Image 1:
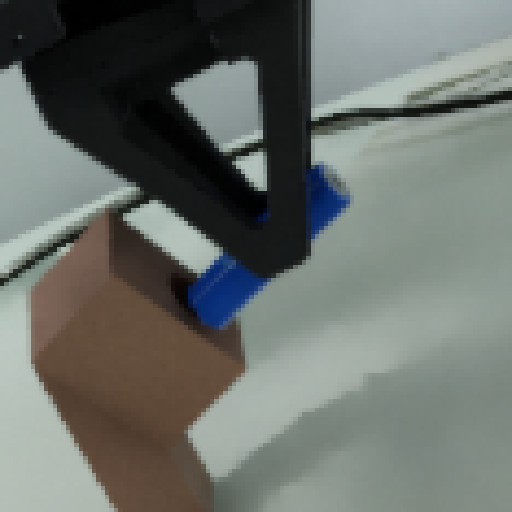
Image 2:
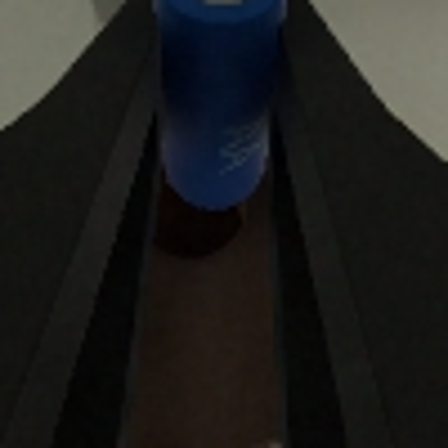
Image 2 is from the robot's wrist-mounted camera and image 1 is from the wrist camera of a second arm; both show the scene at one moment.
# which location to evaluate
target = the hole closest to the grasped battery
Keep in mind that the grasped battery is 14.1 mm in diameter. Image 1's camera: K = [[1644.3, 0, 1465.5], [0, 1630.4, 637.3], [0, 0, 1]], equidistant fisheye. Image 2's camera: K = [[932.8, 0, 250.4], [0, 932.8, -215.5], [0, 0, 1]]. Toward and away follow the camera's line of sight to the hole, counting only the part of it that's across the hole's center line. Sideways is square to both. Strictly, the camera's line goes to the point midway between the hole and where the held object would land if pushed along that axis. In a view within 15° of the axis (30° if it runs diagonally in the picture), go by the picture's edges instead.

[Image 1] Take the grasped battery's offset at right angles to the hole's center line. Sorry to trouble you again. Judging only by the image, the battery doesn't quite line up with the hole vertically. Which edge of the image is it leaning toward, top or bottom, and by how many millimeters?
Bottom, 5.6 mm

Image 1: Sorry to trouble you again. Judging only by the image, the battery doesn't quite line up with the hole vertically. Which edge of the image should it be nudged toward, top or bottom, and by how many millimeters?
Top, 5.6 mm

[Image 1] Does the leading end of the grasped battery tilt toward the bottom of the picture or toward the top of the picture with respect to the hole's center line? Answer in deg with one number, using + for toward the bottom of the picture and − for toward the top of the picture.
1

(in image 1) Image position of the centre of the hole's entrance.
(188, 296)

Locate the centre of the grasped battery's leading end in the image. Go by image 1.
(203, 310)

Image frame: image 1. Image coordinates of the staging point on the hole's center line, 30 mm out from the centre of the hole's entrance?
(266, 219)

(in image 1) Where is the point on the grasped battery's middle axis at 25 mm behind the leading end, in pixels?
(269, 245)

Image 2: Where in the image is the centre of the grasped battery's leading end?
(214, 159)

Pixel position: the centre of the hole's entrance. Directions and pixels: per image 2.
(191, 199)

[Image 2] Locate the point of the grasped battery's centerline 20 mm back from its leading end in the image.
(217, 93)

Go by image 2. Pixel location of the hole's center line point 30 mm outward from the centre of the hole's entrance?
(193, 98)

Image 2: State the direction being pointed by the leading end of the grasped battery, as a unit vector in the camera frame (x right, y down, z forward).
[-0.04, 0.70, 0.72]

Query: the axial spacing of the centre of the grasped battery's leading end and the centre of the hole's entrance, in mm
1.6

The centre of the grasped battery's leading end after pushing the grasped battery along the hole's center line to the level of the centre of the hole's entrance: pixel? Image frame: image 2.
(214, 164)

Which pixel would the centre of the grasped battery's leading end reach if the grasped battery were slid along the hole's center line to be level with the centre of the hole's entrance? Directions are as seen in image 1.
(199, 314)
